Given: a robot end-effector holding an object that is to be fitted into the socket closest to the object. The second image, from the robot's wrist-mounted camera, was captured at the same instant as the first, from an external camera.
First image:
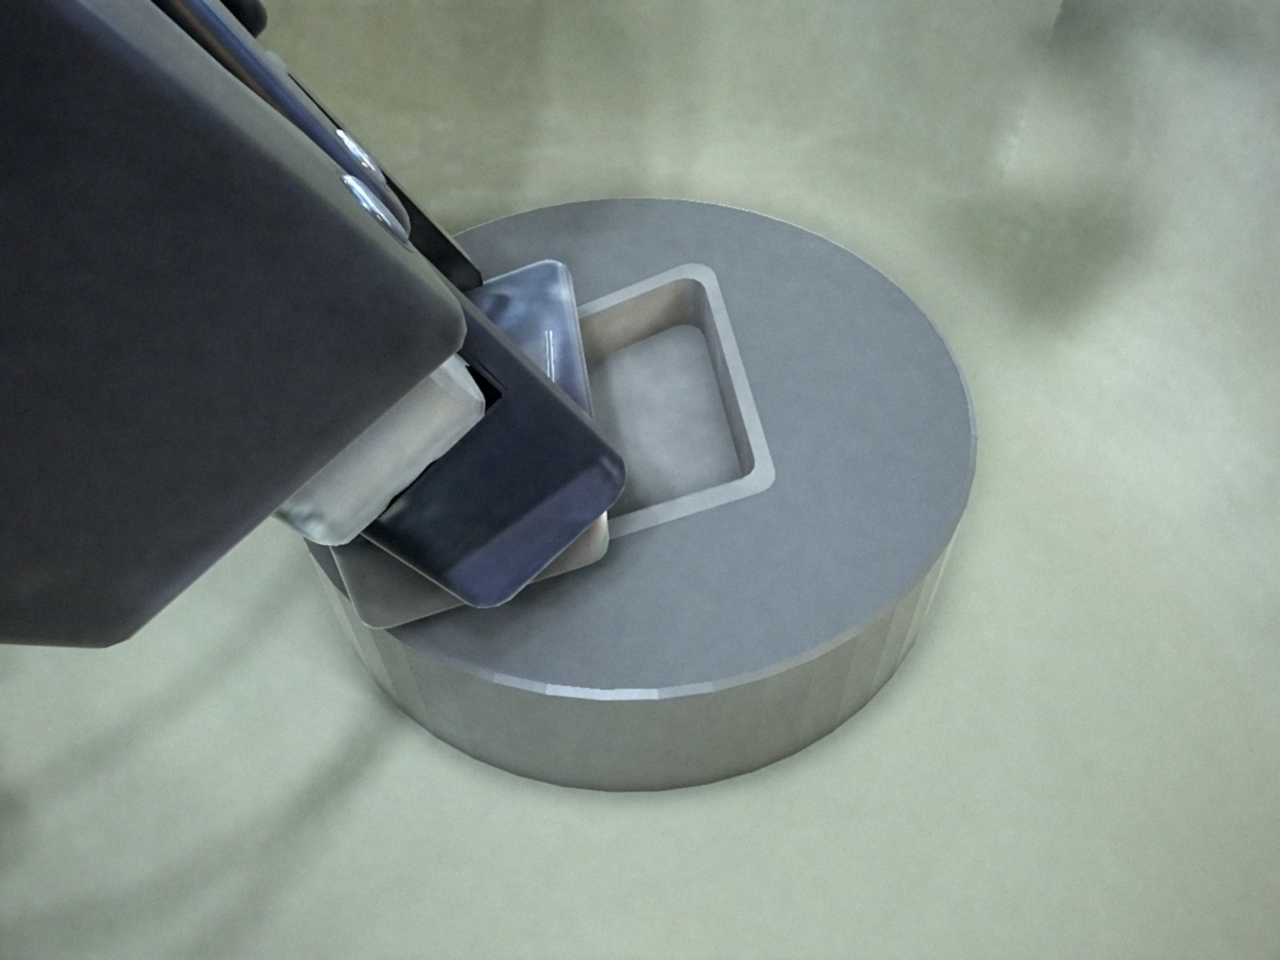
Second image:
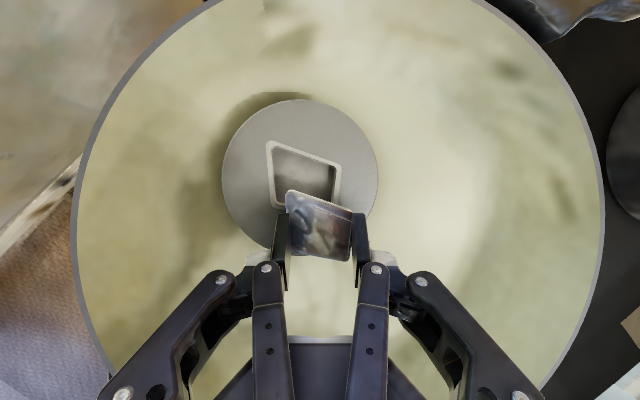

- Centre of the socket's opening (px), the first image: (629, 391)
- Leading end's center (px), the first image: (481, 472)
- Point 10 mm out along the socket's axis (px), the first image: (627, 339)
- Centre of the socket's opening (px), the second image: (301, 180)
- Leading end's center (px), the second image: (317, 222)
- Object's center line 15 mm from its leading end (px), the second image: (317, 227)
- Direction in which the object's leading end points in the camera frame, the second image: [-0.03, -0.13, 0.99]
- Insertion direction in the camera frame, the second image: [-0.09, -0.14, 0.99]
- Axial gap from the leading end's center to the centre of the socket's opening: 5 mm
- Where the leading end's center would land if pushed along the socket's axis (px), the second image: (316, 220)
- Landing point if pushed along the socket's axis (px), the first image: (487, 500)
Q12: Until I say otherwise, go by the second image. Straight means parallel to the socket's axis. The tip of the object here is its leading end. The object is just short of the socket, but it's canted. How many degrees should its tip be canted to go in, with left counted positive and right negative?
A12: +3.4°
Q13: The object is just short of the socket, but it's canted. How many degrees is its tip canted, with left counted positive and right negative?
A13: -3.4°
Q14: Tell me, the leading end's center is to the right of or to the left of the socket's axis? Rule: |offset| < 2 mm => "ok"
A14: Right
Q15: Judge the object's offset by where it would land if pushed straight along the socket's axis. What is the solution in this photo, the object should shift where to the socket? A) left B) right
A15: A
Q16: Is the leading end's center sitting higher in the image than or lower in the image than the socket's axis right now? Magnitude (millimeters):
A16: Lower, 26 mm
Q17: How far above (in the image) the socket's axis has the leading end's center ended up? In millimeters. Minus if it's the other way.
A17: -26
